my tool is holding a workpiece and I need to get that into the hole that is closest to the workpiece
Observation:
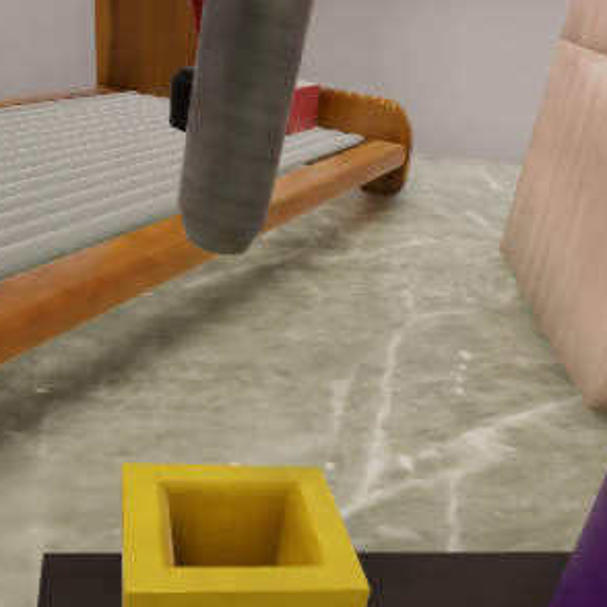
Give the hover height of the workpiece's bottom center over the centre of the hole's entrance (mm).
30

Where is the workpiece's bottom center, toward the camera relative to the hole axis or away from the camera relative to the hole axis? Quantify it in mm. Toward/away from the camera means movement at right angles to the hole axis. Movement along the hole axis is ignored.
1 mm toward

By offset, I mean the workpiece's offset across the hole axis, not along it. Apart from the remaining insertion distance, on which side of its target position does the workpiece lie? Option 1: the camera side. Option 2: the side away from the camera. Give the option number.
1

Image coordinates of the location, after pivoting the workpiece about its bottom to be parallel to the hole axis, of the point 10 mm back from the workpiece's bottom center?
[224, 114]

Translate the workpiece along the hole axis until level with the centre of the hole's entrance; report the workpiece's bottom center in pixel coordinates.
[198, 523]

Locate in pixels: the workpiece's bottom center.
[216, 243]

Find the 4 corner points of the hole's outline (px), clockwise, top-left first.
[159, 481], [294, 483], [321, 563], [167, 564]

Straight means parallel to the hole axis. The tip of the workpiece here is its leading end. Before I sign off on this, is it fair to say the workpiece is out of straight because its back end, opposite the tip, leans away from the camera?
No

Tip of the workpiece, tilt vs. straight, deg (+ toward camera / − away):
-5.9°

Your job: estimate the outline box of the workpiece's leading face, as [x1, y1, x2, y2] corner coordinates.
[179, 226, 253, 260]

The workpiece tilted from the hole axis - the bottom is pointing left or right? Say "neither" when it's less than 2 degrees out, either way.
left

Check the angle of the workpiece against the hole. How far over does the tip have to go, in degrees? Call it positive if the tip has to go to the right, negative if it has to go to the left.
+6.5°

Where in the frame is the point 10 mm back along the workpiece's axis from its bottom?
[238, 120]

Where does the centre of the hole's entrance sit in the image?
[236, 520]
